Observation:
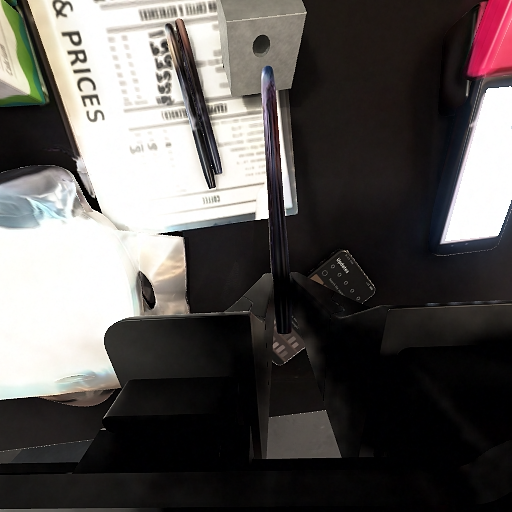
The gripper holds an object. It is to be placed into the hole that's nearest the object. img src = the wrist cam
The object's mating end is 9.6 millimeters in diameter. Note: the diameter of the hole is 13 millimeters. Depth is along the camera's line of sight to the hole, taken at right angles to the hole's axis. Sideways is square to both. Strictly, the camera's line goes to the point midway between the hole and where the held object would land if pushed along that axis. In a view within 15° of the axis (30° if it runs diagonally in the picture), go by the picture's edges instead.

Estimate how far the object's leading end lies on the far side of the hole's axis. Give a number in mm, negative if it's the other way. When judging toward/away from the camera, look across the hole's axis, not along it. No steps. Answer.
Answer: -3

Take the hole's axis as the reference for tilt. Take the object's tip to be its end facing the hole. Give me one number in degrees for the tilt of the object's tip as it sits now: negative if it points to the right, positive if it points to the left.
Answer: -11°

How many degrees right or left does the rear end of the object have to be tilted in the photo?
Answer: 11° right.
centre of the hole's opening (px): (261, 46)
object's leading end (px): (267, 71)
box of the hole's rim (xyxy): [252, 34, 270, 57]
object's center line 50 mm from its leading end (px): (271, 138)
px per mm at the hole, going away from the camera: 1.6
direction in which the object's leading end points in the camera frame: [-0.04, -0.99, 0.17]
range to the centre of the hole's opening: 20.3 cm
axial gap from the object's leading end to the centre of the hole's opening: 25 mm
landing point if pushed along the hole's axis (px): (258, 43)
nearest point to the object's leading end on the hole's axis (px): (270, 74)
